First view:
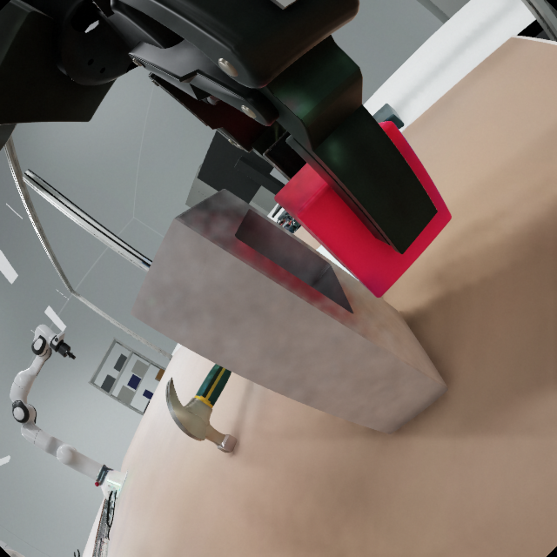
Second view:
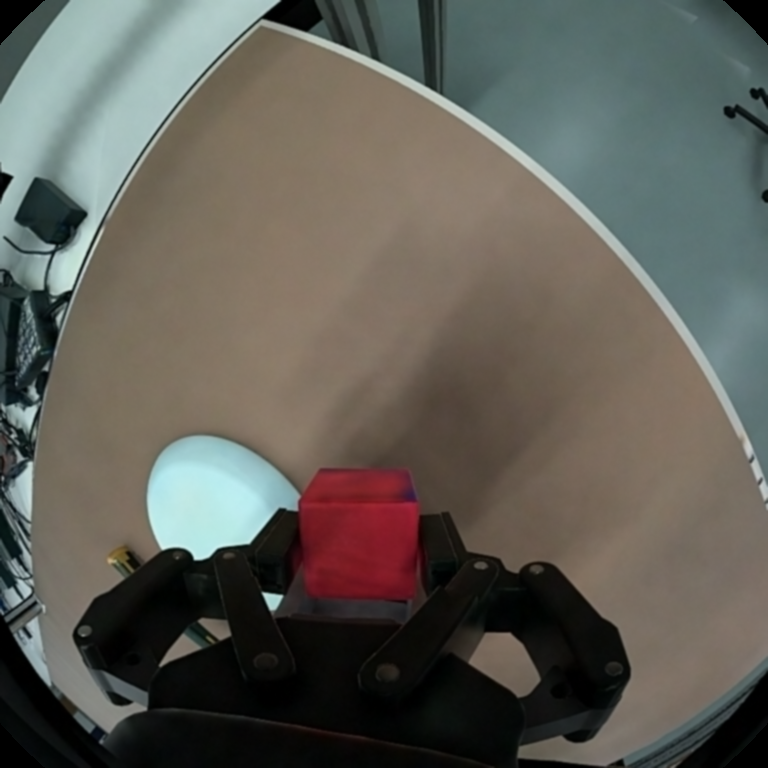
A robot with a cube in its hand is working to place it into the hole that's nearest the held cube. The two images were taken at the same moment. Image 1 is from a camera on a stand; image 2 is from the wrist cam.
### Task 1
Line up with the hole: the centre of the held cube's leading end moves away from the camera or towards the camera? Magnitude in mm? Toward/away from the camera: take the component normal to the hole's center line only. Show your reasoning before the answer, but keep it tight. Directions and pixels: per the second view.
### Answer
The second view: leading end at [363, 572], hole at [359, 595]
The first view: leading end at [322, 243], hole at [294, 253]
Let g be the gap along the axis, d the offset away from the second view's camera, and s the offset to the right in the second view
s ≈ 0.2 mm
In the second view it looks 12.5 mm out along the axis: 0.7 g + 0.72 d = 12.5
In the first view it looks 6.8 mm across the axis (right is positive): 0.94 d + 0.35 s = 6.8
Solving: g = 10.5 mm, d = 7.2 mm
Answer: Towards, 7.2 mm
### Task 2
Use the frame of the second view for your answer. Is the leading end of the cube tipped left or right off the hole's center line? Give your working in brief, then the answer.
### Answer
Leading end at [363, 572]
30 mm back along its center line: [361, 520]
If it were straight, that would be at [368, 525]
The difference has a component of 7.6 px left
At about 2.13 px/mm, that's 7.6 / 2.13 = 3.6 mm
Its tail end leans asin(3.6 / 30) = 7° that way, so its leading end points right
Answer: Right
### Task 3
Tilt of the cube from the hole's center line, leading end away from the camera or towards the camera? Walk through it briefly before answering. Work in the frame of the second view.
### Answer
Leading end at [363, 572]
30 mm back along its center line: [361, 520]
If it were straight, that would be at [368, 525]
The difference has a component of 5.4 px away from the camera
At about 1.16 px/mm, that's 5.4 / 1.16 = 4.7 mm
Its tail end leans asin(4.7 / 30) = 9° that way, so its leading end points towards the camera
Answer: Towards
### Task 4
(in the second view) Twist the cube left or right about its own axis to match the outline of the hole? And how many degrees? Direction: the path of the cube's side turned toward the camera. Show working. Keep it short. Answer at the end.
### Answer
Across its leading end, its midline runs from [315, 570] to [411, 572]
Matched to the hole, that would run from [316, 567] to [411, 575]
So it's rolled about 7° right
Answer: Left, 7°
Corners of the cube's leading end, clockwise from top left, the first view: [272, 198], [296, 215], [379, 301], [336, 260]
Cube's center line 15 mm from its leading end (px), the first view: [345, 219]
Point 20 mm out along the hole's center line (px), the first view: [322, 217]
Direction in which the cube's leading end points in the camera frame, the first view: [-0.68, 0.71, 0.18]
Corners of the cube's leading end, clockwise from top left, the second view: [322, 548], [408, 549], [415, 601], [305, 598]
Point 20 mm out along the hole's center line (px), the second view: [363, 567]
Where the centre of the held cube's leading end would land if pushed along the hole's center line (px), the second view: [361, 586]
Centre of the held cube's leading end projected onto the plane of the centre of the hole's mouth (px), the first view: [307, 261]
